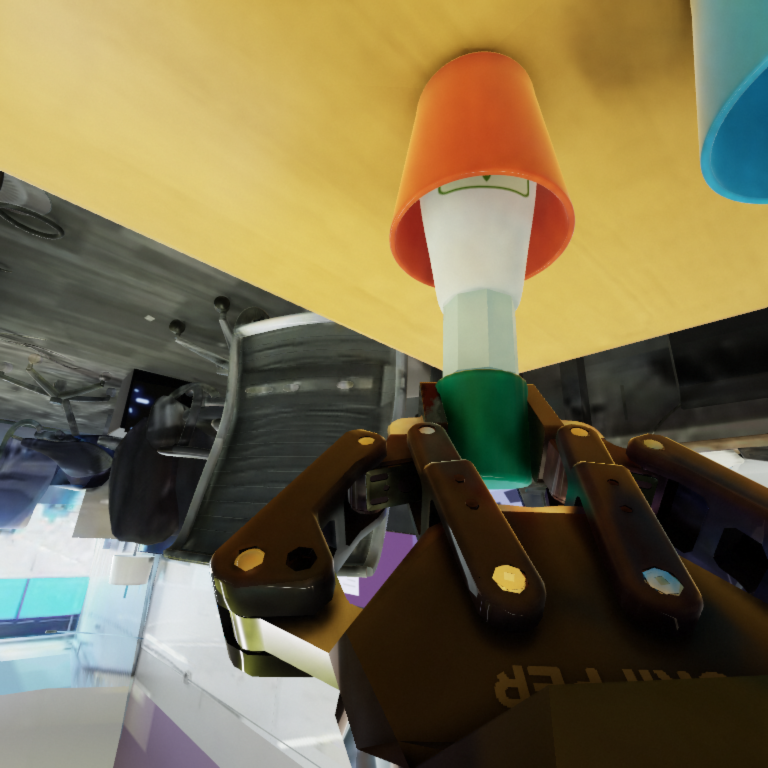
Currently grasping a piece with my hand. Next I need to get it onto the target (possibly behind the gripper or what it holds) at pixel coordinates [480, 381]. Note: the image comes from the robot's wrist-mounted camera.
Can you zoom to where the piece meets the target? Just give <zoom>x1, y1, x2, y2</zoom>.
<zoom>400, 330, 590, 520</zoom>
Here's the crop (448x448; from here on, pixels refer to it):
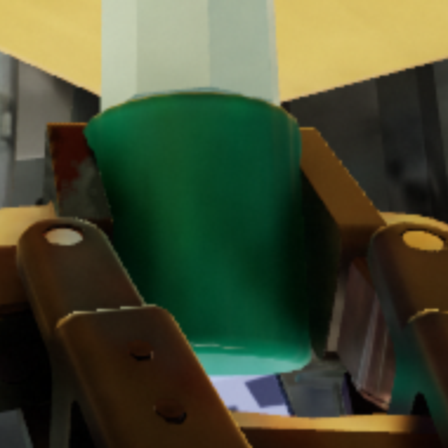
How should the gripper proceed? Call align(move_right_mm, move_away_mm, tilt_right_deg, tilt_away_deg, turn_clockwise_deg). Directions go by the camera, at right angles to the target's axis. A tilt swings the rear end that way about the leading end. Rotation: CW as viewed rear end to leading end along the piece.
align(0.4, -0.5, 0, -1, 0)
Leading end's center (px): (188, 127)
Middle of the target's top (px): (190, 121)
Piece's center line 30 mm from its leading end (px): (194, 310)
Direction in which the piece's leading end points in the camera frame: [0.05, -0.94, 0.34]
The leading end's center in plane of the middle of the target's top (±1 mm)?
Yes
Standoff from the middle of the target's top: 1 mm
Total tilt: 1°
